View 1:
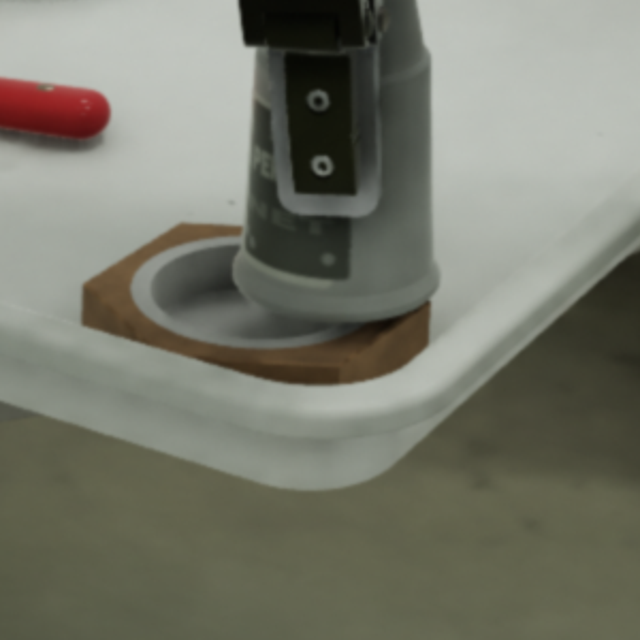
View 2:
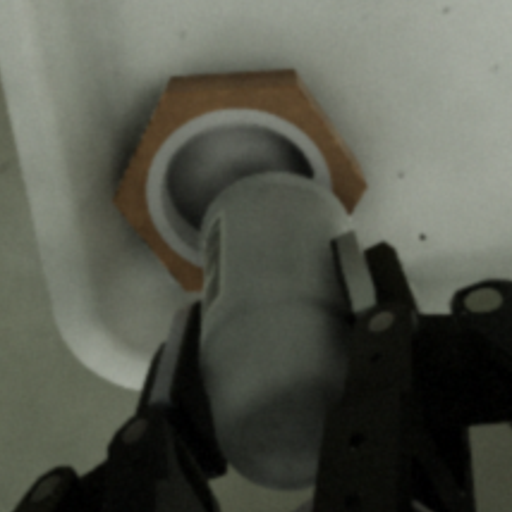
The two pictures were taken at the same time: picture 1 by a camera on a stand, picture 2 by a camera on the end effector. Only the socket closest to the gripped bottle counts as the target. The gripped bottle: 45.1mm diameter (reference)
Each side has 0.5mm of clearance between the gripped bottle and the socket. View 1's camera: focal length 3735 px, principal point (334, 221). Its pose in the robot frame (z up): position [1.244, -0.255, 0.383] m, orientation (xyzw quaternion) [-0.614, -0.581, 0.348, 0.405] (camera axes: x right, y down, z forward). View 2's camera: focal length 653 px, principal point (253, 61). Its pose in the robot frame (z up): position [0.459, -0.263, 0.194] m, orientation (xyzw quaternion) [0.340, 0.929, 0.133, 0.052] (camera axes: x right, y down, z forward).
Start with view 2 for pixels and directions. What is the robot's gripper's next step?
Shift the gripped bottle 1.1 cm to the left and 1.3 cm nearer to the camera. Then push it straight in.
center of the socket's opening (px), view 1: (256, 290)
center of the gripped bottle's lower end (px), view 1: (336, 278)
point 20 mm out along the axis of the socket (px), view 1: (259, 207)
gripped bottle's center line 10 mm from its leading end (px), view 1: (337, 236)
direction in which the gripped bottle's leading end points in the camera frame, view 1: [-0.03, 0.91, 0.41]
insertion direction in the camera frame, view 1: [-0.04, 0.90, 0.43]
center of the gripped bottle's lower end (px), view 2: (276, 240)
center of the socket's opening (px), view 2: (239, 195)
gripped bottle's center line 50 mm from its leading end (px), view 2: (283, 358)
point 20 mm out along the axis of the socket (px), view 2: (237, 231)
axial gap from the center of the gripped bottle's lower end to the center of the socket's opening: 0.3 cm
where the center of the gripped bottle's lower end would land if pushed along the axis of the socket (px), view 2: (275, 235)
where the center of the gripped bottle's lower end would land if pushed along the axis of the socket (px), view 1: (335, 291)

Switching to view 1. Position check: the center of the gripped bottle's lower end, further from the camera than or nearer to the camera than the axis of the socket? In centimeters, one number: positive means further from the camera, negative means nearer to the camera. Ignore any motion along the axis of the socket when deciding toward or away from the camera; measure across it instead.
0.1
